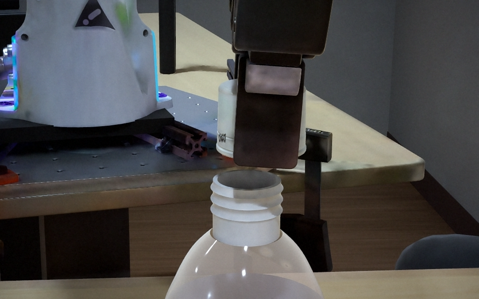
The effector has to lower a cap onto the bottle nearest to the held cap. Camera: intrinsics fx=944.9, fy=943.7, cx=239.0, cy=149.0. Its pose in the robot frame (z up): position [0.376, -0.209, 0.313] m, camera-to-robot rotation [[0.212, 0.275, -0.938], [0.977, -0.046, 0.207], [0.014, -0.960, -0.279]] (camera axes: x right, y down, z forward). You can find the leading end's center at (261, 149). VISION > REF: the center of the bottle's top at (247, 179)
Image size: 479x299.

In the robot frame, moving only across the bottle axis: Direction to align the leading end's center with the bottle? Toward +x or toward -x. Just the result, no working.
-x
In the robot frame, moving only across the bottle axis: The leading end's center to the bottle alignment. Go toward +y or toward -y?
-y
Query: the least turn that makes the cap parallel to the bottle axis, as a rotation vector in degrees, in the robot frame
[0, 0, 0]
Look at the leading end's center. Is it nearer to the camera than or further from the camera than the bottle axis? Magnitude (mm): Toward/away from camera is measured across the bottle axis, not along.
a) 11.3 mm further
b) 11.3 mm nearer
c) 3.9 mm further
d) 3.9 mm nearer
d
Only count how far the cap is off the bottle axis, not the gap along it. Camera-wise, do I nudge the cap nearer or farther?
farther
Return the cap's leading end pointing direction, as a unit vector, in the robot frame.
[0.01, 0.00, -1.00]
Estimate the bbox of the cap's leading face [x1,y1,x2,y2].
[216, 137, 306, 161]
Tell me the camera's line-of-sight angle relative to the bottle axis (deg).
72
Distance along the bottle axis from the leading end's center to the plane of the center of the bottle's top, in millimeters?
12.9 mm
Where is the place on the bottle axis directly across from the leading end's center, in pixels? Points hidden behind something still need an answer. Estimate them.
(247, 145)
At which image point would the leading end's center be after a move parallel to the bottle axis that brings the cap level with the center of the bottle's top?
(260, 183)
